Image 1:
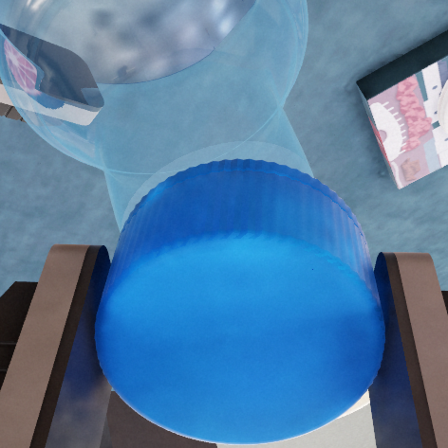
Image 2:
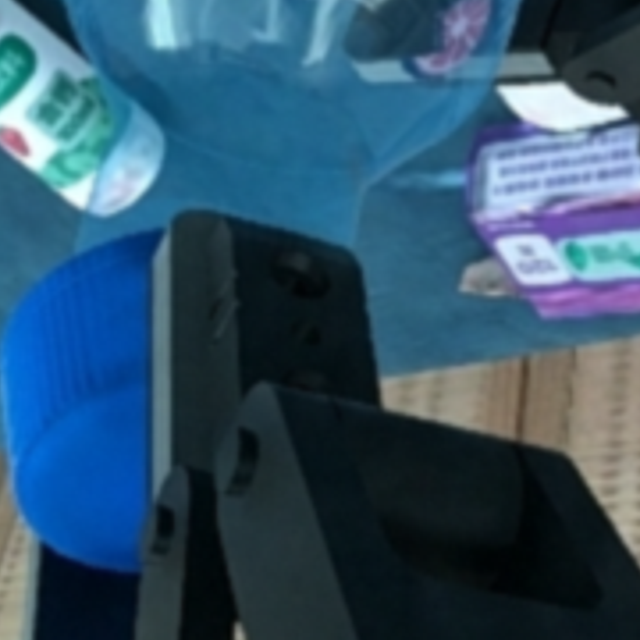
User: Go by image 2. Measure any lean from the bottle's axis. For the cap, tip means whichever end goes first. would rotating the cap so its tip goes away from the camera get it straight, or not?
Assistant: no
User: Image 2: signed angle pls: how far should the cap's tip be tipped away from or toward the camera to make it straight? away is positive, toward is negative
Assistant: -15°
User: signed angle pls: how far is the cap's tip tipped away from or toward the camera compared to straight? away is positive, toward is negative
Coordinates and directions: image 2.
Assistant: +15°
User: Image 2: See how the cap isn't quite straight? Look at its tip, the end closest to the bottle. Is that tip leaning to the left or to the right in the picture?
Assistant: Left
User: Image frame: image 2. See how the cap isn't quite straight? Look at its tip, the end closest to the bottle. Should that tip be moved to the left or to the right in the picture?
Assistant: Right
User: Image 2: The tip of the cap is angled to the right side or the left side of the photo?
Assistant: It is angled to the left side.
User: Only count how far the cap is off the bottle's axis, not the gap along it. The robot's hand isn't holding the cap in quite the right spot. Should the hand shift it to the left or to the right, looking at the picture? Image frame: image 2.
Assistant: It should shift it to the right.
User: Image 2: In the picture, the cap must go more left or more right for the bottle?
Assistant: More right
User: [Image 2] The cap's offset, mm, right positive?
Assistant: -2 mm
